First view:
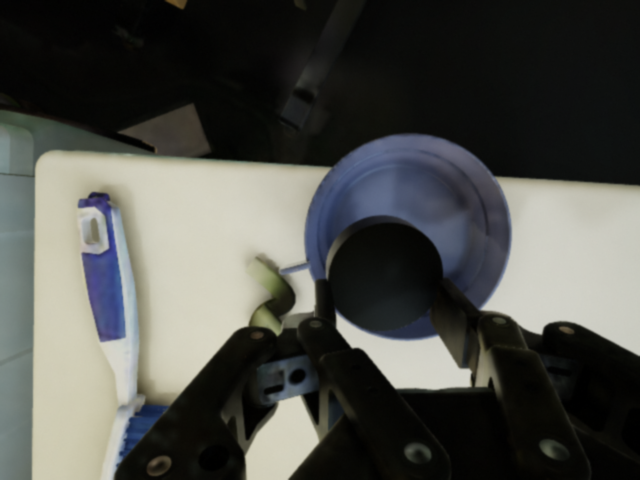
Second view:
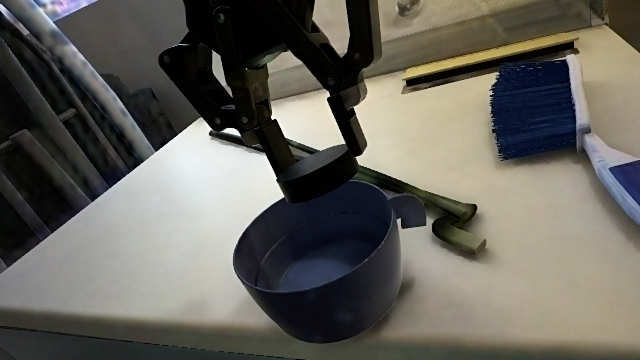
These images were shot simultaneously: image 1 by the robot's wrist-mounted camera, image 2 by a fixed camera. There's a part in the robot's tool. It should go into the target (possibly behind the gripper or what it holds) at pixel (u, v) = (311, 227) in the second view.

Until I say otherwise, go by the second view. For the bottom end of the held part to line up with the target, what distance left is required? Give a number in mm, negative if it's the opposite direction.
17.2
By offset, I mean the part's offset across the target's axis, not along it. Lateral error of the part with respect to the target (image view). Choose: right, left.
Right
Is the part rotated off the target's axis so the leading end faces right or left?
Right
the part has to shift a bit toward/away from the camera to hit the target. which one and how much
toward, 3.1 mm
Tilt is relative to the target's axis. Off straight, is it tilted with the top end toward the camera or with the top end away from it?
Top away
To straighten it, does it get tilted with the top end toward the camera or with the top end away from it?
Top toward
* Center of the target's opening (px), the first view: [405, 239]
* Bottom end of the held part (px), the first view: [379, 267]
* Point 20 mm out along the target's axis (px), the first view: [409, 243]
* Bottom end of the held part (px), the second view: [322, 183]
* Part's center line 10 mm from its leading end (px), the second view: [316, 168]
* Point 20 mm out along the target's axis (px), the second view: [300, 202]
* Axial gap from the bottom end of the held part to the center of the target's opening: 24.9 mm
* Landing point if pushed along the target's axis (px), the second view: [335, 215]
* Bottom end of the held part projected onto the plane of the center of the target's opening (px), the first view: [377, 259]
